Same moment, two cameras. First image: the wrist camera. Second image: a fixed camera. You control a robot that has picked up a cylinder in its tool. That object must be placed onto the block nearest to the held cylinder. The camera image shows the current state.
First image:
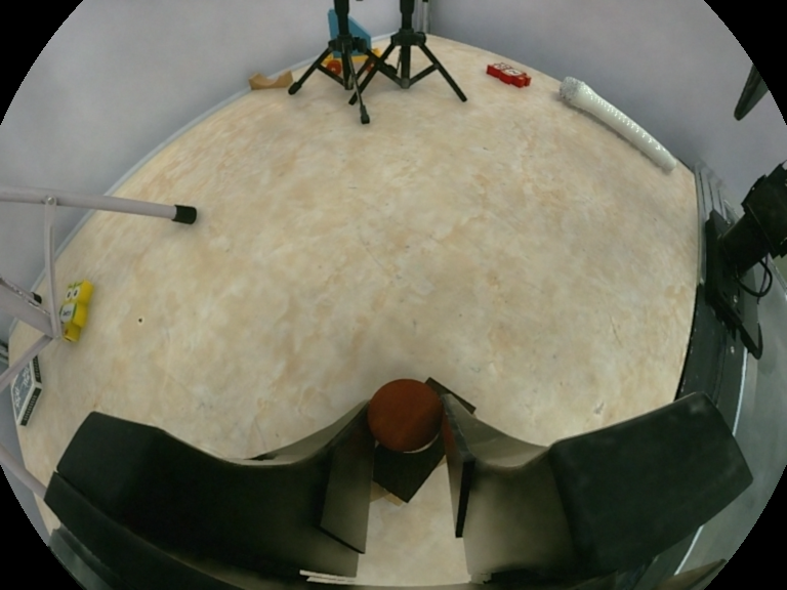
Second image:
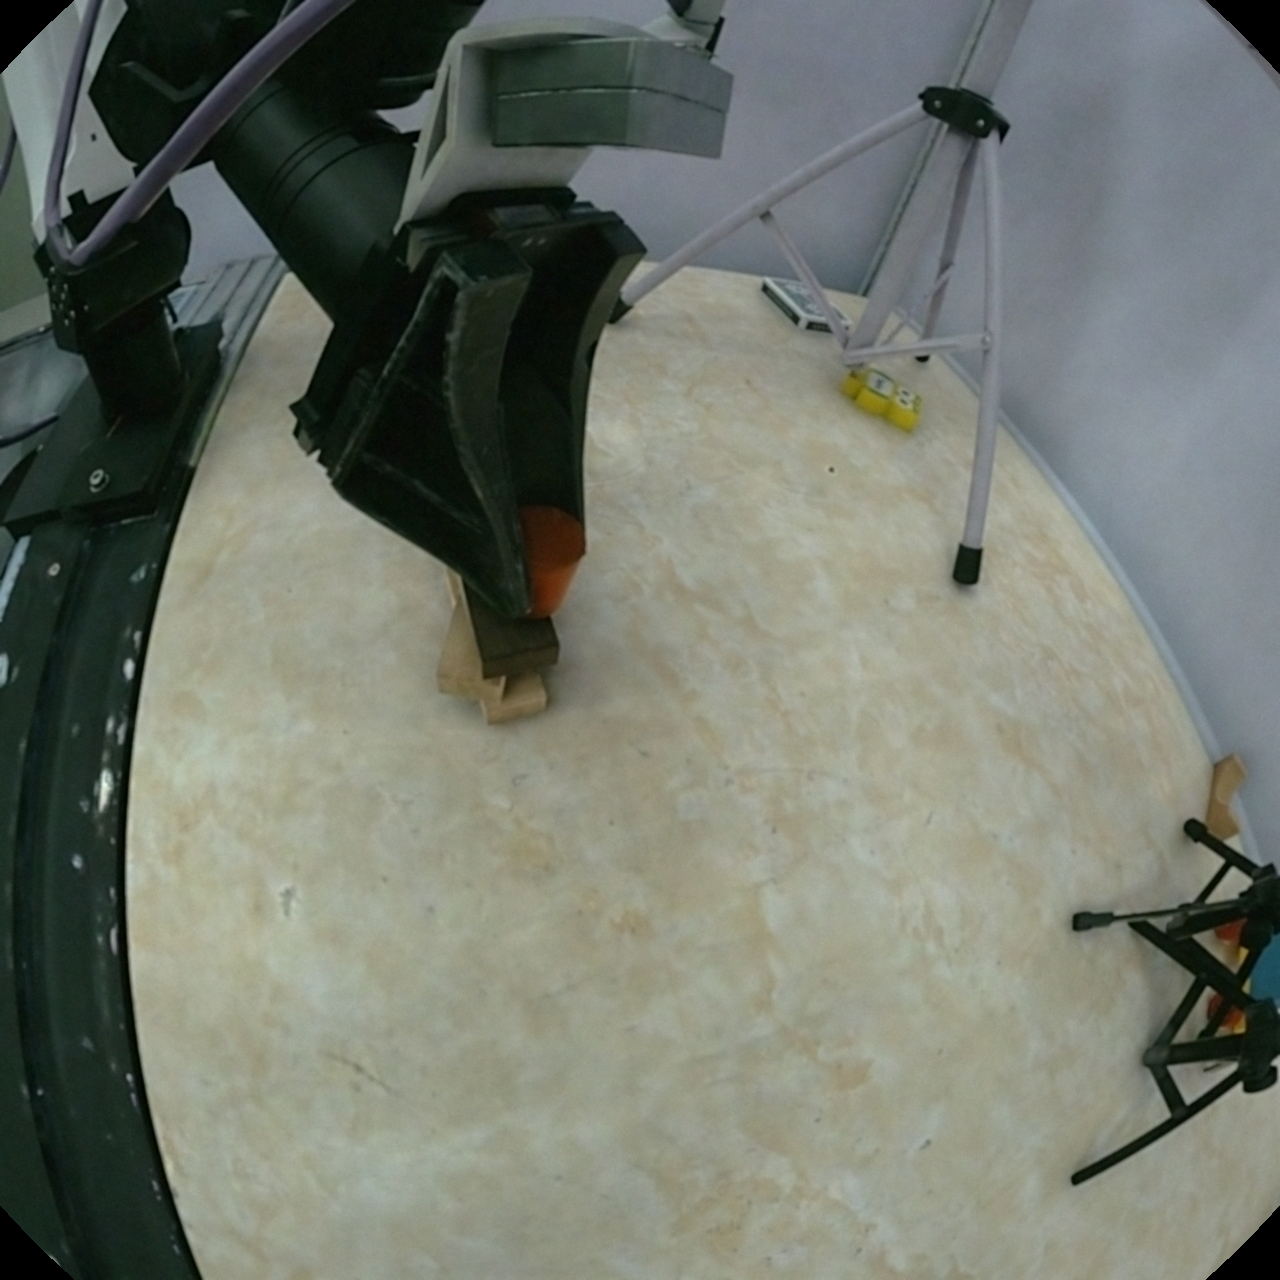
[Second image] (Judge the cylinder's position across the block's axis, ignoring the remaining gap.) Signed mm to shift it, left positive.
10.0 mm
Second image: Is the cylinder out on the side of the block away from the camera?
No
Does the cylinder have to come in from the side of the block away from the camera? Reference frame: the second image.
No
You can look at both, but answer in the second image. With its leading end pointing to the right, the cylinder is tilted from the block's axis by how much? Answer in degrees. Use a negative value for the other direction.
-9
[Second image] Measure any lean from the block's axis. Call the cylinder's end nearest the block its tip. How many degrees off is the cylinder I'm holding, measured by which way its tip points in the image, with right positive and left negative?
-9°
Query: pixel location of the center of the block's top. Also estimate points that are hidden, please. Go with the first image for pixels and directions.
(419, 440)
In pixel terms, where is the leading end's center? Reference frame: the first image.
(410, 422)
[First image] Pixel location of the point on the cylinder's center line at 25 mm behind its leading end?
(405, 415)
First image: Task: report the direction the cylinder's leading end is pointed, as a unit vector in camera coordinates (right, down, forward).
[0.13, 0.52, 0.85]
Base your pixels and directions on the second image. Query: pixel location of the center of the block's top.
(502, 588)
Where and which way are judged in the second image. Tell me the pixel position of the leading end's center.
(528, 587)
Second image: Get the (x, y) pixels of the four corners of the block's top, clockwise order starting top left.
(451, 538), (521, 526), (561, 645), (480, 662)
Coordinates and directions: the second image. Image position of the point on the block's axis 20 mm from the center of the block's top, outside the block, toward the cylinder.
(502, 554)
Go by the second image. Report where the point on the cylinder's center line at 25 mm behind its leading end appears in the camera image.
(543, 542)
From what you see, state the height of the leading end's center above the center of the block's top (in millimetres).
4.1 mm
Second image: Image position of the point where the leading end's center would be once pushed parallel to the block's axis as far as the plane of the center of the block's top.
(528, 593)
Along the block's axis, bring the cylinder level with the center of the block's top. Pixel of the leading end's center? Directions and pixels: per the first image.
(410, 422)
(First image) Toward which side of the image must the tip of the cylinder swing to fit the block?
Left
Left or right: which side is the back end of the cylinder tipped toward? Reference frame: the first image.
Left
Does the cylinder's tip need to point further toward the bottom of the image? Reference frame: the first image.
No
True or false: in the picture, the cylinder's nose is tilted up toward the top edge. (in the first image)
False
